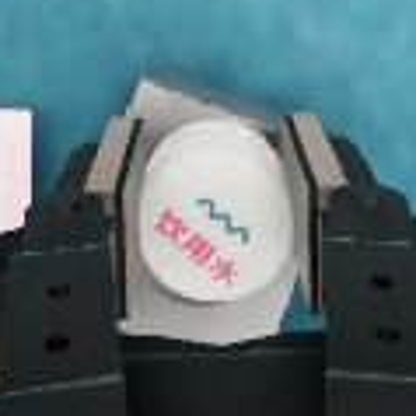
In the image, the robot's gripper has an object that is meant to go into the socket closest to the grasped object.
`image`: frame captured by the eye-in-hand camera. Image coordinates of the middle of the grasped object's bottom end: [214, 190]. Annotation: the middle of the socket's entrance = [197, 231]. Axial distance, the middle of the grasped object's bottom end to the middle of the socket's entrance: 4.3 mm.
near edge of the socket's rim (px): [203, 156]
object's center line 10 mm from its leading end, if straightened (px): [213, 206]
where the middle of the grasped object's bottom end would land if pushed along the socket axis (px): [214, 184]

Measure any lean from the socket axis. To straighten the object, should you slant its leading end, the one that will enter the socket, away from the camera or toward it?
away

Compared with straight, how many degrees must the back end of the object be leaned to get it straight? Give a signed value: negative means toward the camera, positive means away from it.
-7°

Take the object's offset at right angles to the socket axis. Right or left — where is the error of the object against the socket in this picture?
Right

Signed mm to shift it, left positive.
3.0 mm

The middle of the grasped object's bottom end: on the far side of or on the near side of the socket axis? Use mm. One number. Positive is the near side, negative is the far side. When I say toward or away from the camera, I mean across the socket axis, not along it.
10.5

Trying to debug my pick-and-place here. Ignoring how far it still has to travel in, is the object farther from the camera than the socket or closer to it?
Closer
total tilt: 8°
